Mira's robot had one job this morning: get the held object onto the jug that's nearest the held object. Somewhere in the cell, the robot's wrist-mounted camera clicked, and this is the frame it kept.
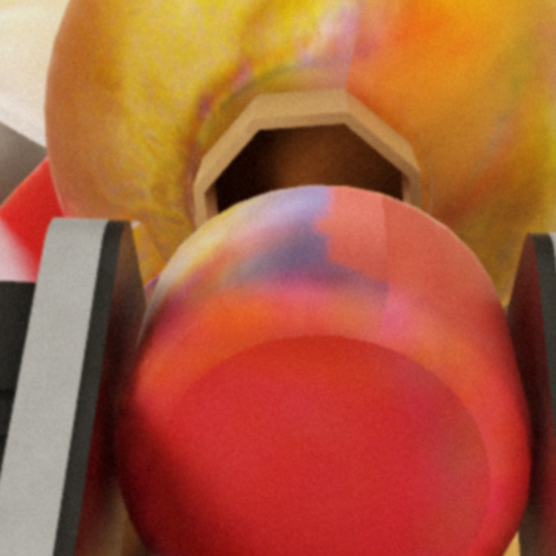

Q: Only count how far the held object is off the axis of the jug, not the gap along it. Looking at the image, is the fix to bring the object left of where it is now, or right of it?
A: The fix is to bring it left.
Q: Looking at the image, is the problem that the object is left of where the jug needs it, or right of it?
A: It's right of it.
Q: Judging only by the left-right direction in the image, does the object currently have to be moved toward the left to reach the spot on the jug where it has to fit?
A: Yes
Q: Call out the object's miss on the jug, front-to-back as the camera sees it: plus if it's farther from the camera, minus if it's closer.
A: +2.4 mm
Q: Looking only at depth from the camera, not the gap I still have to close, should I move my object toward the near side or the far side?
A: Toward the near side.
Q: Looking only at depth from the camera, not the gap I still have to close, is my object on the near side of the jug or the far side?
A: It's on the far side.
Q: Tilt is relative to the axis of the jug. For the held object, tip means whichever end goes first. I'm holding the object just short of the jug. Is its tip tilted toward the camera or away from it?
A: Toward the camera.
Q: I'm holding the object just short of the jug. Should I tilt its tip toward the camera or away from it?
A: Away from the camera.
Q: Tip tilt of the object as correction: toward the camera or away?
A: As correction, the tip should be tilted 9° away from the camera.
